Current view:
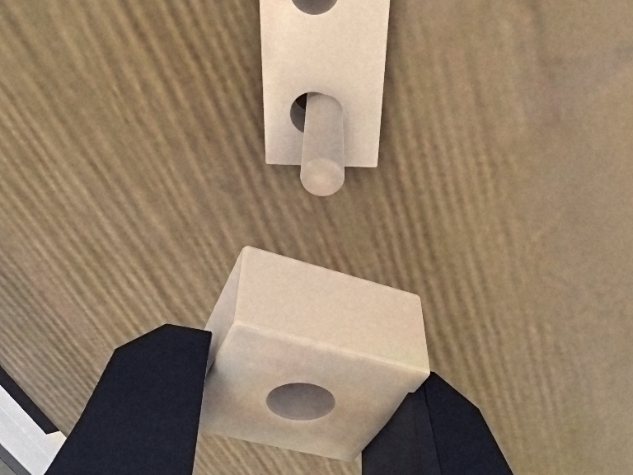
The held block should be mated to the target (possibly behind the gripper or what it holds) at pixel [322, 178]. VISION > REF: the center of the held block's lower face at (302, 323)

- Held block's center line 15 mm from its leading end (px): (300, 402)
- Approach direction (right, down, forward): [0.02, -0.56, 0.83]
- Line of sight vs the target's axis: 29.2 degrees
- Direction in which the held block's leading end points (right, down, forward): [0.01, -0.70, 0.72]
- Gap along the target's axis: 35.9 mm
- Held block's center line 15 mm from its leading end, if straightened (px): (299, 391)
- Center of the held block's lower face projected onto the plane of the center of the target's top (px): (309, 210)
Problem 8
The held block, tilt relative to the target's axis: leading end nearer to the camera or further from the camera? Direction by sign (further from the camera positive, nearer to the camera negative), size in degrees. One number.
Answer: -9.8
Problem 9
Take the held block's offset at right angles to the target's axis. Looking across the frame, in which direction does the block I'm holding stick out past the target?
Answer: To the left.
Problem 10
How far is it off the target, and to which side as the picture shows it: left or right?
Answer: 2.6 mm to the left
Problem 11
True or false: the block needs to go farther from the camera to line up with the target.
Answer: False
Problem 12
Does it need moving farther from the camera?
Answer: No.
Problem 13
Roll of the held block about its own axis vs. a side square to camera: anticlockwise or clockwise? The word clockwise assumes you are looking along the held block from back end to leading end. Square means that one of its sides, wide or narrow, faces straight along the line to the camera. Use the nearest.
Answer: Clockwise
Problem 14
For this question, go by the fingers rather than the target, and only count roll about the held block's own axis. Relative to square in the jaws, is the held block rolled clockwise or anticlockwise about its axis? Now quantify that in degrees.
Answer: Clockwise, 6.2 degrees
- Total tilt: 9.9 degrees
